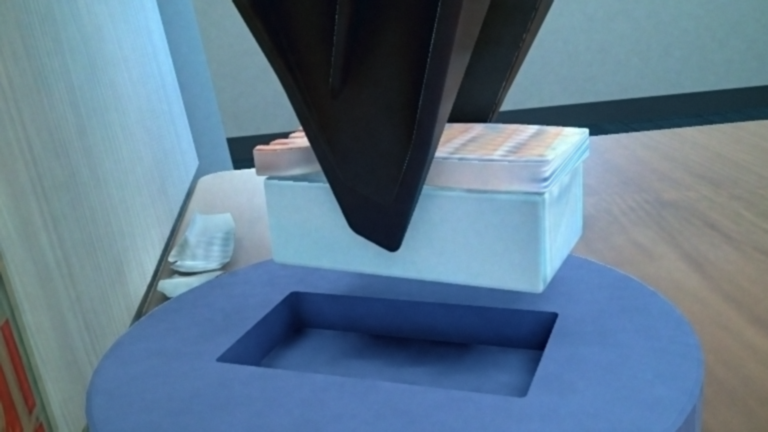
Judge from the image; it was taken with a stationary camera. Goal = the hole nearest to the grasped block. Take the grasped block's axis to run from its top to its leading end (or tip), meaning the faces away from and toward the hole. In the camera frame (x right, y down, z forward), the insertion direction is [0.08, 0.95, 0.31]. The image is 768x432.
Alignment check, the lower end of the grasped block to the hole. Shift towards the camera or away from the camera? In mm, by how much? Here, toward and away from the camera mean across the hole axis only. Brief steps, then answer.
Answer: Leading end at x=428, y=250, hole at x=390, y=336
Gap along the axis ≈ 14.1 mm
Pushed straight in, it lands at x=431, y=303
Its miss has a component of 30.1 px away from the camera
Scale that way ≈ 1.79 px/mm
Offset = 30.1 / 1.79 = 16.8 mm
Answer: 16.8 mm towards

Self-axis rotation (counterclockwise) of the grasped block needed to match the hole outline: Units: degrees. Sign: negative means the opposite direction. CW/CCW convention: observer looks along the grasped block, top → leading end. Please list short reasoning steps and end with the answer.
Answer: Across its leading end, its midline runs from x=309, y=238 to x=564, y=264
Matched to the hole, that would run from x=304, y=242 to x=567, y=259
So it's rolled about 5° clockwise
Answer: 5

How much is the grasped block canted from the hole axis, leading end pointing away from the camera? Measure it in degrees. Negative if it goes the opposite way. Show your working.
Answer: If it were straight, the grasped block would be seen about 69° from end-on
It's seen about 69° from end-on
Its top leans 69 - 69 = 0°
Answer: 0
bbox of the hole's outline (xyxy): [213, 290, 559, 398]
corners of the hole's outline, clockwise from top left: x=213, y=361, x=292, y=290, x=559, y=312, x=525, y=398
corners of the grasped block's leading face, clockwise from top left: x=271, y=264, x=342, y=216, x=583, y=236, x=543, y=295
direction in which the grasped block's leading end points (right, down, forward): [0.07, 0.95, 0.32]
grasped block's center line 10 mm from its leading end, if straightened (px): x=425, y=211
